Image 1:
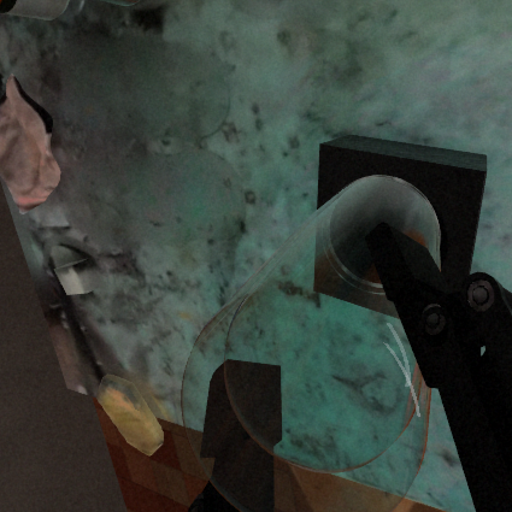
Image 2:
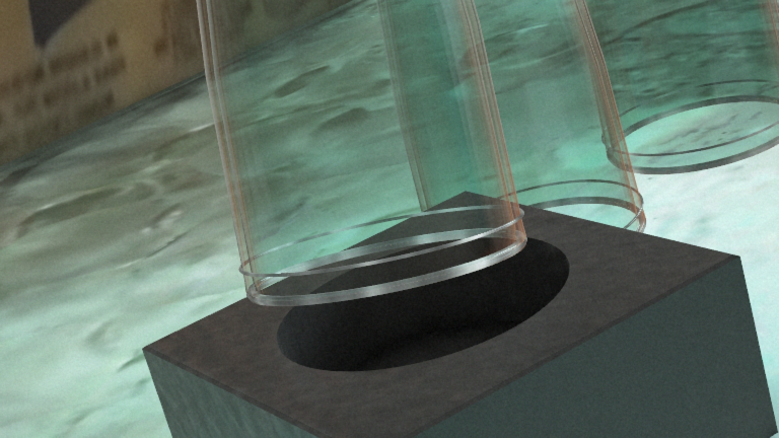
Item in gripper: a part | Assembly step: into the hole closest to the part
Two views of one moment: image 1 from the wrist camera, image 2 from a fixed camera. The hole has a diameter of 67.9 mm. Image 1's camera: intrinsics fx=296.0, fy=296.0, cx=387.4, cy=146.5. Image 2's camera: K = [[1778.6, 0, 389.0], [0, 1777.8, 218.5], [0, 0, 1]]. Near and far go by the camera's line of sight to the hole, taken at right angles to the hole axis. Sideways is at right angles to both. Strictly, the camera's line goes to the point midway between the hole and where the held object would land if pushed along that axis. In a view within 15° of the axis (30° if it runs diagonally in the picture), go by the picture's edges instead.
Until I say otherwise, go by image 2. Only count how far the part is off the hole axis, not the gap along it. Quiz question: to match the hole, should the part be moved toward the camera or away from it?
Toward it
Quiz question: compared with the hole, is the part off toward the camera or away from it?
Away from it
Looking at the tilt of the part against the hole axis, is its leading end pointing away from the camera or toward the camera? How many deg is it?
Toward, 12°
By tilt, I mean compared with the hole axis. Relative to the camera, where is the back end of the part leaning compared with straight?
Away from the camera
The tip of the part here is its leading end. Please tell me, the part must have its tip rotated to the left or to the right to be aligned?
To the right.
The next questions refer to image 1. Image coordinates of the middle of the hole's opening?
(389, 236)
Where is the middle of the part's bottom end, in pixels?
(381, 231)
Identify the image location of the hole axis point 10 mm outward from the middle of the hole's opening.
(384, 244)
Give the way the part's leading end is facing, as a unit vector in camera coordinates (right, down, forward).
[0.13, -0.05, 0.99]
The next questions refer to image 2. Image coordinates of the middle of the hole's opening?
(421, 299)
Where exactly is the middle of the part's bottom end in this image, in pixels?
(387, 269)
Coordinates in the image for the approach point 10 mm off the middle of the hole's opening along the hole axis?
(410, 258)
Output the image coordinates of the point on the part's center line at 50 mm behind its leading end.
(343, 51)
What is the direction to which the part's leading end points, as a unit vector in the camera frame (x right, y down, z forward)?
[0.20, 0.97, 0.13]
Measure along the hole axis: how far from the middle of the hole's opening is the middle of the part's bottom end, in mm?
7.5 mm
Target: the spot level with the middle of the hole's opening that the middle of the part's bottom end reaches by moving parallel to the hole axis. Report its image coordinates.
(395, 299)
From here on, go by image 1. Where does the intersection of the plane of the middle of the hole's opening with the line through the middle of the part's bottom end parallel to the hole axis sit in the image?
(385, 225)
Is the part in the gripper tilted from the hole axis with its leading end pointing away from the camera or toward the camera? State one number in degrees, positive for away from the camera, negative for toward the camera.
12
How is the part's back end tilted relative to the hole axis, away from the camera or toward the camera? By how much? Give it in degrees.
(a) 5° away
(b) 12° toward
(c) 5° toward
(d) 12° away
b
